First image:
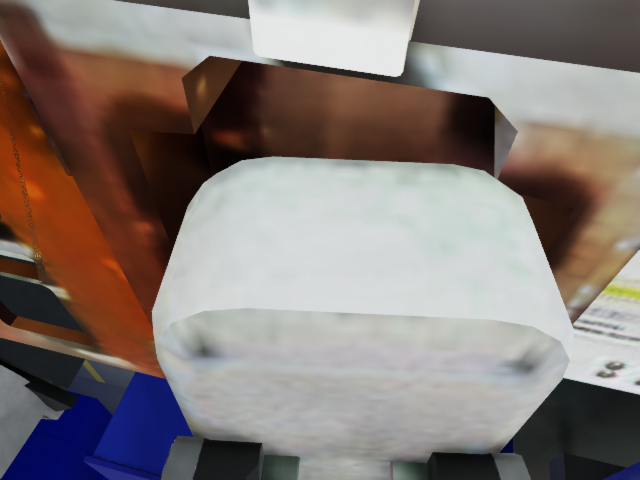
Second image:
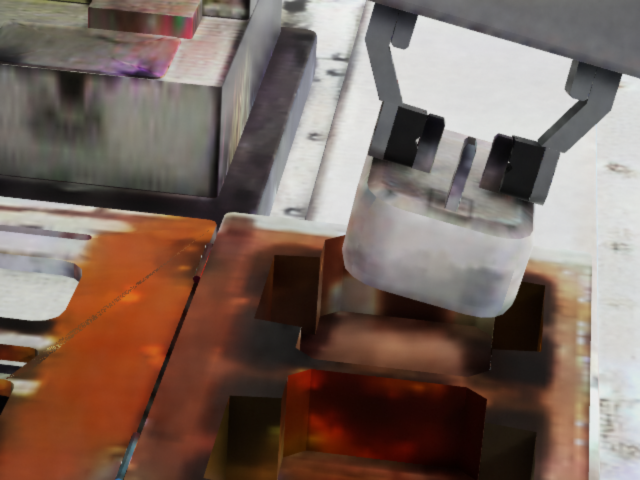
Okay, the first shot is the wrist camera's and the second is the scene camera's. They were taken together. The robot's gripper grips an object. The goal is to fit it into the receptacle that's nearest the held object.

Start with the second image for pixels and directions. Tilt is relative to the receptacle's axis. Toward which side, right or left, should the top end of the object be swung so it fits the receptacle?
left
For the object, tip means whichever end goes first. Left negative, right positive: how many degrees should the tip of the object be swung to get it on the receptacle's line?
11°
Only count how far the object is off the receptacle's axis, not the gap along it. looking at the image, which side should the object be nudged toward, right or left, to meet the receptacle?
left
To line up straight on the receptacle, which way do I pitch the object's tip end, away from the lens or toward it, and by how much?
Away from the lens, 3°
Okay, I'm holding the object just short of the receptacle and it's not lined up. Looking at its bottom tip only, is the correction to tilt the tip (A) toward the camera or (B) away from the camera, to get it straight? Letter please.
B
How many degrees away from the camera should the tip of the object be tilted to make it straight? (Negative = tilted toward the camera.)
3°
